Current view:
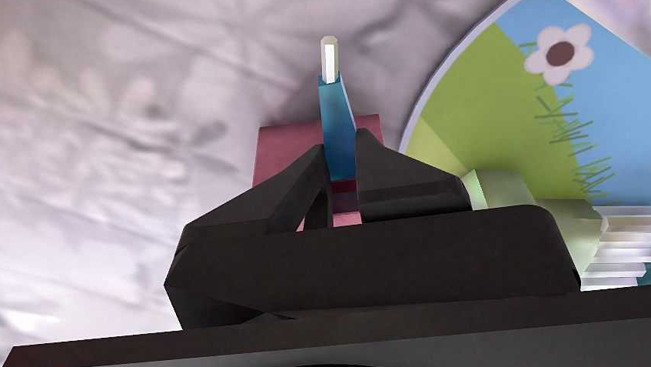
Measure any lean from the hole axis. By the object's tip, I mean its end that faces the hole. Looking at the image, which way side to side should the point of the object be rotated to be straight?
Left

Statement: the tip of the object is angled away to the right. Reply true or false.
true

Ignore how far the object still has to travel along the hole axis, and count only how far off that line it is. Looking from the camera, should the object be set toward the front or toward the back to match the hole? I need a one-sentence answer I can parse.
It should be set toward the front.

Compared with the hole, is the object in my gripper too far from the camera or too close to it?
It's too far from the camera.

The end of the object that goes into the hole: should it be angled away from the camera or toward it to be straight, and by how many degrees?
Toward the camera, 9°
